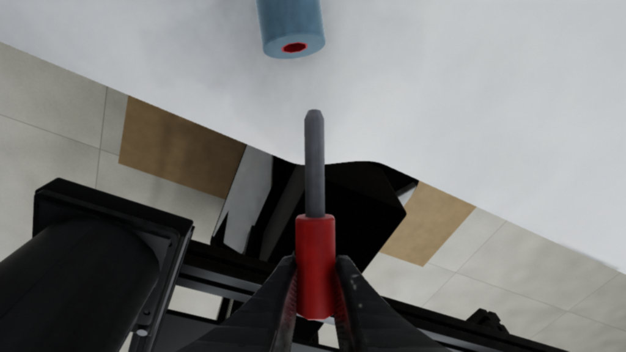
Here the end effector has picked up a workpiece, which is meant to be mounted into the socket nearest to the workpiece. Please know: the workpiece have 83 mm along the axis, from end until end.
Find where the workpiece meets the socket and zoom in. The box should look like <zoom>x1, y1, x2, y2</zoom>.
<zoom>200, 0, 430, 230</zoom>
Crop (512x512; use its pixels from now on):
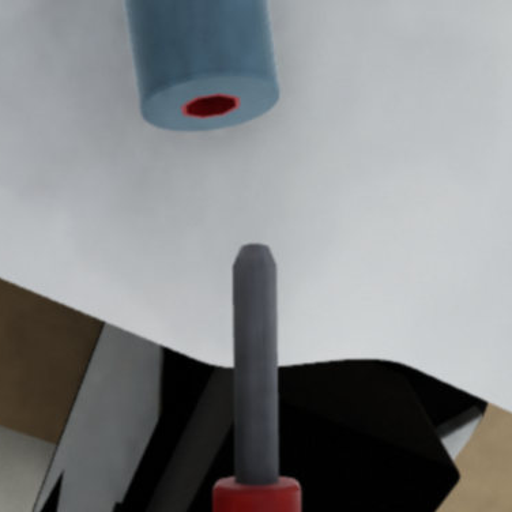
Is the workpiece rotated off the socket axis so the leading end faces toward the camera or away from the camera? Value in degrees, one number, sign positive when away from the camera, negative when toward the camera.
4
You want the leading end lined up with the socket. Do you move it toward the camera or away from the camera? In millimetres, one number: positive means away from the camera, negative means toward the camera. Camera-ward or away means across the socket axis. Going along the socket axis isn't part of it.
0
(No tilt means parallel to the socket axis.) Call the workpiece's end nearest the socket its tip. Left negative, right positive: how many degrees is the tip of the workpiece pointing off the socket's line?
8°
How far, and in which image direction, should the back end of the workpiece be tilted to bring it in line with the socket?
8° to the right
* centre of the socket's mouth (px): (210, 106)
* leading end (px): (254, 246)
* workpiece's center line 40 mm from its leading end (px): (256, 463)
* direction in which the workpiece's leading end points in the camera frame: [-0.01, -1.00, -0.03]
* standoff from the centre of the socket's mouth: 25 mm
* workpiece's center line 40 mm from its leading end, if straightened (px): (284, 458)
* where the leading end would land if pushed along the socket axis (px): (234, 103)
